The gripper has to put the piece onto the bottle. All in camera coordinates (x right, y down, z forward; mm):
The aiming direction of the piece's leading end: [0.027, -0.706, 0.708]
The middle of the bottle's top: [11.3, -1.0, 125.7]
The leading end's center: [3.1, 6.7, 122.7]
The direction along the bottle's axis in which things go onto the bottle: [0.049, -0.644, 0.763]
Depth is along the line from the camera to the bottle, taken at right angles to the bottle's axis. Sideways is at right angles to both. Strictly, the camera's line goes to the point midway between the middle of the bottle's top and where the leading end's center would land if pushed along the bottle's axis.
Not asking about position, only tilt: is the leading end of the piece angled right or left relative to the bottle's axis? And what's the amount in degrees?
Left, 1 degree

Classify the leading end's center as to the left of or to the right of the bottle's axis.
Left

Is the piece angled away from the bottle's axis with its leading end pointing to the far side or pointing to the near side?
Near side

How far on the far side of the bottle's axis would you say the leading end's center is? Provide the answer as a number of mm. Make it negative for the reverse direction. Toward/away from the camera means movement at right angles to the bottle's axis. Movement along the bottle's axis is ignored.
4
